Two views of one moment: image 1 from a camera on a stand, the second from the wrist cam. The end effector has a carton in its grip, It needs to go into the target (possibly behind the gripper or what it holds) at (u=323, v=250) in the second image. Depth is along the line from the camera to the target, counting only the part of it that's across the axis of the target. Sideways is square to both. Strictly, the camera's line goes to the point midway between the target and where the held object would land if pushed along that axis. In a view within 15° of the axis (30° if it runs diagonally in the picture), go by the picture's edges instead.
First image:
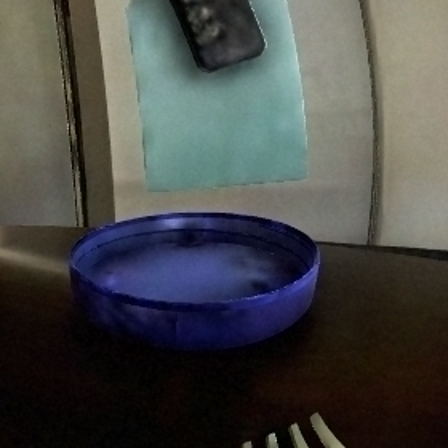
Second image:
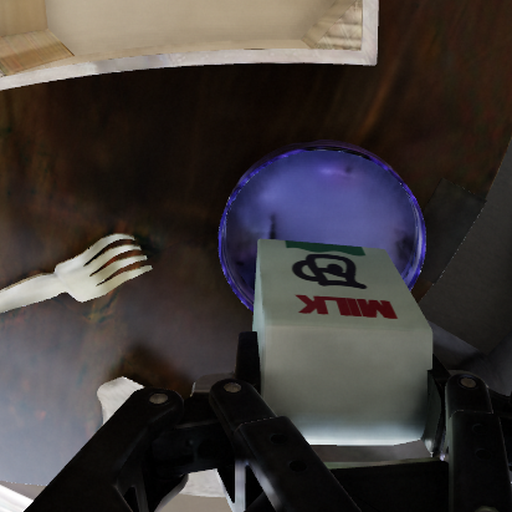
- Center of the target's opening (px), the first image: [195, 245]
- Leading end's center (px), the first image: [219, 177]
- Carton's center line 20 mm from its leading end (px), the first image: [214, 119]
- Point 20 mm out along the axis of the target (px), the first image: [195, 192]
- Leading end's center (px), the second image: [316, 297]
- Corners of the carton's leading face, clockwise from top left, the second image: [258, 237], [388, 247], [364, 349], [249, 343]
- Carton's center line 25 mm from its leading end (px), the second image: [324, 334]
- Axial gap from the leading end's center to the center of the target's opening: 25.7 mm
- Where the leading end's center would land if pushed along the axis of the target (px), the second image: [313, 266]
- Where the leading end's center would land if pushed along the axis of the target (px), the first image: [218, 248]
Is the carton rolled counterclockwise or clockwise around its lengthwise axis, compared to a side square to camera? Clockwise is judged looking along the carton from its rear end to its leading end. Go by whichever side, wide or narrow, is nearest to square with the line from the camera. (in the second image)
Clockwise
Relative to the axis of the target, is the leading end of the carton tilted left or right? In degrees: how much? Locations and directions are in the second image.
4 degrees left
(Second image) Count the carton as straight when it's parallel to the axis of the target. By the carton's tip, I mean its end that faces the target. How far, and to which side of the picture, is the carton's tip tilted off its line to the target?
4° to the left
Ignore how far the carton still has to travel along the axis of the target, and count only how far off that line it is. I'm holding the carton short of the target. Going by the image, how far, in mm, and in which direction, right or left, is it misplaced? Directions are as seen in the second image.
5.5 mm, left
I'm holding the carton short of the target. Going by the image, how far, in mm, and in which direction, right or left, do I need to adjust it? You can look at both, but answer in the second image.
5.5 mm, right
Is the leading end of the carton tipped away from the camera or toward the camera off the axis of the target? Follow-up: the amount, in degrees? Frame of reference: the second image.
1 degree away
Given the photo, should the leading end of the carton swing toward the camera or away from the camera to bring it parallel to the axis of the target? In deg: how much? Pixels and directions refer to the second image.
1 degree toward
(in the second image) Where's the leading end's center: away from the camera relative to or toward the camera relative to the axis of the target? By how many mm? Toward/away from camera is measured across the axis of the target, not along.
7.3 mm away
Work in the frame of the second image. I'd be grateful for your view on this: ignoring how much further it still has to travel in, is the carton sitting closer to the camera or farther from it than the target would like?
farther
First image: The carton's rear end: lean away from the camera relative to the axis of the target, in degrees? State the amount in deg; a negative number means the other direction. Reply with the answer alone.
3
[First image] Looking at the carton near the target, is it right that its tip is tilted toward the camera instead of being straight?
Yes
